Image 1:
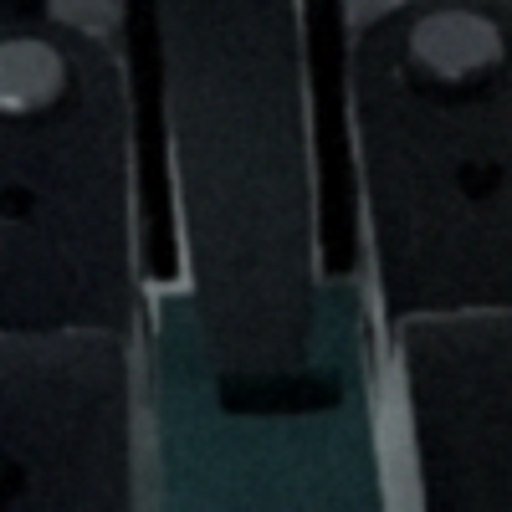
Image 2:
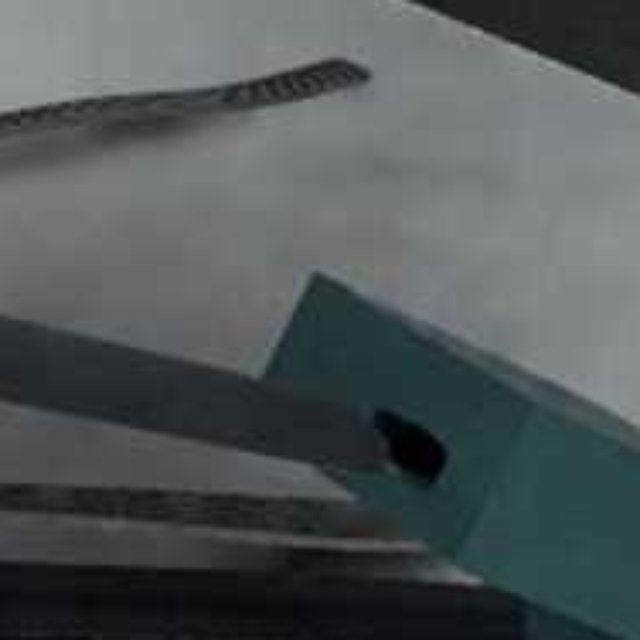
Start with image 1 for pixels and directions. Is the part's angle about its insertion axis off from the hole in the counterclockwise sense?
No.
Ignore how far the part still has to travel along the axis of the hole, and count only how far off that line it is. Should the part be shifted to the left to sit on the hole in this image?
No
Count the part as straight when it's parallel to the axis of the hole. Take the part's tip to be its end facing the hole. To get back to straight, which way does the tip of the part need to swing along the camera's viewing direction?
Away from the camera
